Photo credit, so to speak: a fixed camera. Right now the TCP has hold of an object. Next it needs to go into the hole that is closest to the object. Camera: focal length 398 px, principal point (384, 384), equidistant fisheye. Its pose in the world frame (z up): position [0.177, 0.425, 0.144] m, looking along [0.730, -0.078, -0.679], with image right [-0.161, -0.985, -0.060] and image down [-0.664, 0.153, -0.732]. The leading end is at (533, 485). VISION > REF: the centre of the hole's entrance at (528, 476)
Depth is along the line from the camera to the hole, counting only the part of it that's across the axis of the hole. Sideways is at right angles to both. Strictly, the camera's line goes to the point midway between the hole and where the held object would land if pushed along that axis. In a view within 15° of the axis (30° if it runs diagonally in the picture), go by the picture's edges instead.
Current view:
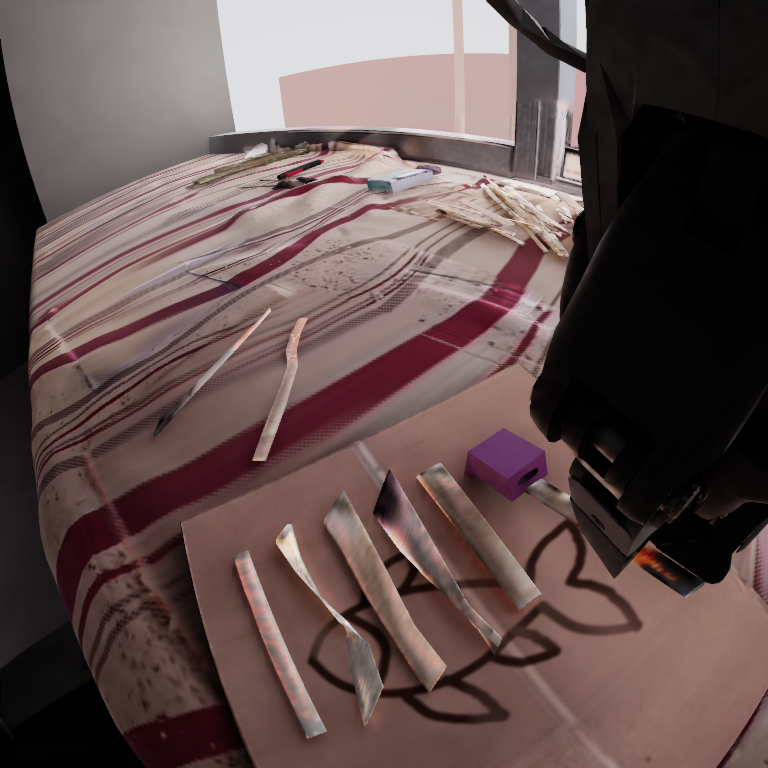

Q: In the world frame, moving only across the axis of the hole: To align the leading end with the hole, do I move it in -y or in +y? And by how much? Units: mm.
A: 0.5 mm +y
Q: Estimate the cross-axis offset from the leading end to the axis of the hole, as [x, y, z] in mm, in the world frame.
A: [0.9, 0.5, 2.5]
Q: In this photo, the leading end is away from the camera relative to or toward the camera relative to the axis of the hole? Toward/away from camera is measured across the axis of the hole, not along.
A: Away
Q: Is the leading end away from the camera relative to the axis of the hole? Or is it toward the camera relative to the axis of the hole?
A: Away
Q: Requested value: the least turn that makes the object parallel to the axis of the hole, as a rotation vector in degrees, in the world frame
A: [0, 0, 0]
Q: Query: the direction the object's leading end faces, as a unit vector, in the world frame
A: [0.88, 0.30, -0.37]
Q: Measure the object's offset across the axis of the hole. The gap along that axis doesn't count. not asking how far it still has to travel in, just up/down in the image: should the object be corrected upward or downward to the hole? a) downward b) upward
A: b
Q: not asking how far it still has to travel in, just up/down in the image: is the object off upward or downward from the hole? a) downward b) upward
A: a
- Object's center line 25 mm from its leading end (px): (586, 520)
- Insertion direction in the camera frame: [-0.41, -0.27, 0.87]
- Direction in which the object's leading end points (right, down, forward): [-0.42, -0.27, 0.87]
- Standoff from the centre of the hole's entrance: 2.4 mm
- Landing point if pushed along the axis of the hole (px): (528, 482)
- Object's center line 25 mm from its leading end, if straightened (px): (585, 520)
